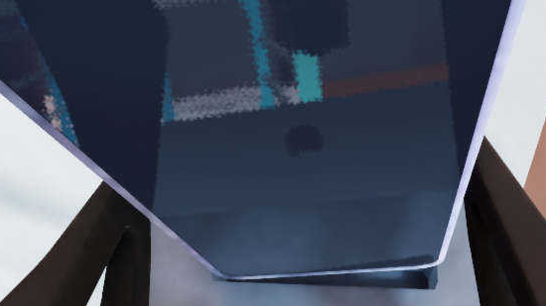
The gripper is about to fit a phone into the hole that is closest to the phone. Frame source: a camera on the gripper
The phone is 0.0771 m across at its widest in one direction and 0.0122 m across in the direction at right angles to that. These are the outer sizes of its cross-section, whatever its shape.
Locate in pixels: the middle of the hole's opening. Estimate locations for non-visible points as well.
(322, 265)
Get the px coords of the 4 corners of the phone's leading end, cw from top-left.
(234, 249), (425, 236), (428, 268), (234, 280)
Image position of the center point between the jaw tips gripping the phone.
(295, 160)
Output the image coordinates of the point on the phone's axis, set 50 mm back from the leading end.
(311, 212)
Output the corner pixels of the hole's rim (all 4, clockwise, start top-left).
(214, 242), (436, 249), (438, 289), (209, 281)
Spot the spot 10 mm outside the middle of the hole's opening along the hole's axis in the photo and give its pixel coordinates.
(321, 256)
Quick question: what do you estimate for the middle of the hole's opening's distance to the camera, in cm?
21.6 cm
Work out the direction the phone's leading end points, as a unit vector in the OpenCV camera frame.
[0.15, 0.37, 0.92]
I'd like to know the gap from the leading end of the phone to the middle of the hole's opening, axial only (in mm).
4.6 mm
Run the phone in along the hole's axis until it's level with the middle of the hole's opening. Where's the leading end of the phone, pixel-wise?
(329, 262)
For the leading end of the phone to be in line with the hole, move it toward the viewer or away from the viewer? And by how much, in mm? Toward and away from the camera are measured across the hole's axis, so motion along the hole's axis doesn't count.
Toward, 0.5 mm
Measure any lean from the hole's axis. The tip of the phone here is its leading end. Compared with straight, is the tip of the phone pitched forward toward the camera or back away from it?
The tip is pitched back away from the camera.
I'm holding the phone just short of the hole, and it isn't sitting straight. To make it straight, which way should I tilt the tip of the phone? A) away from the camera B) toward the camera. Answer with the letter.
B
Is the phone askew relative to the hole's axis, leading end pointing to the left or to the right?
Right
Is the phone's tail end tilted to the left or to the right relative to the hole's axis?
Left
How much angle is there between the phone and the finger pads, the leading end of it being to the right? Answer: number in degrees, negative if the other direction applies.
0.1
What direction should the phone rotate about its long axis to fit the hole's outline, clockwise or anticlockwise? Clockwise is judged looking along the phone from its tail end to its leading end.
Clockwise
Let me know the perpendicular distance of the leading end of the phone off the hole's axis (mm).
2.6 mm
